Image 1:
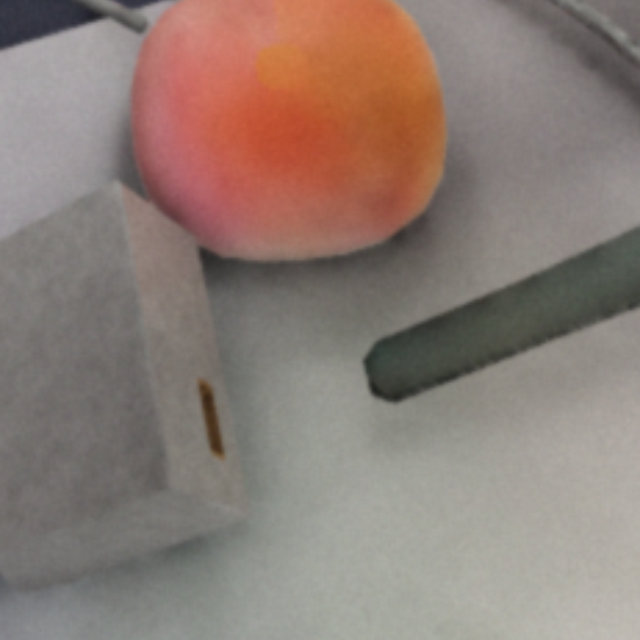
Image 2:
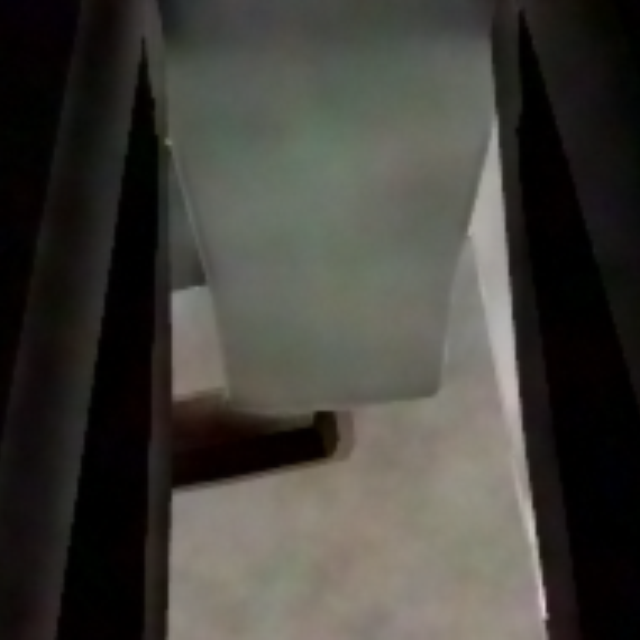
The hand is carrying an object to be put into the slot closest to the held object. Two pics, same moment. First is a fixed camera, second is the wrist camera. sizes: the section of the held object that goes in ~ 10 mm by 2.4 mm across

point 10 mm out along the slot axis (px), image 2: x=227, y=404
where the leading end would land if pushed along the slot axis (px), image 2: x=320, y=470
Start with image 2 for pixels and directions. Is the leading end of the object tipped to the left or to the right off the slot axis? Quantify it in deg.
right, 2 degrees
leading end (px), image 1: x=369, y=378
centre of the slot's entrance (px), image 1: x=211, y=418
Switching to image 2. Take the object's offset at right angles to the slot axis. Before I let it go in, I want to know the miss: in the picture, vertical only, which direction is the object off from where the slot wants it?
Down
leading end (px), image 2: x=334, y=385
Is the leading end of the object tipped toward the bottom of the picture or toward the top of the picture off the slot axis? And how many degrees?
0 degrees
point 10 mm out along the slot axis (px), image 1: x=265, y=396
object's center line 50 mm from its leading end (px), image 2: x=331, y=159
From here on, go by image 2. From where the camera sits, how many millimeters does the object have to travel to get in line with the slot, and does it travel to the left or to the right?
5 mm, to the left
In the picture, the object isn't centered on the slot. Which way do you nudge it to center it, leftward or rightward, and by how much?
Leftward, 5 mm
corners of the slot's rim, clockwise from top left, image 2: x=112, y=413, x=328, y=372, x=341, y=456, x=122, y=498
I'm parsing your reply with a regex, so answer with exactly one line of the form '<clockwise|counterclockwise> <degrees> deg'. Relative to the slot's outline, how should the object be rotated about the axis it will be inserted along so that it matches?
counterclockwise 7 deg
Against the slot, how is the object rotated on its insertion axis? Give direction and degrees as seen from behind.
Clockwise 7°
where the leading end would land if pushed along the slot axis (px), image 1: x=208, y=441
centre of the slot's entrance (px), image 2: x=226, y=434
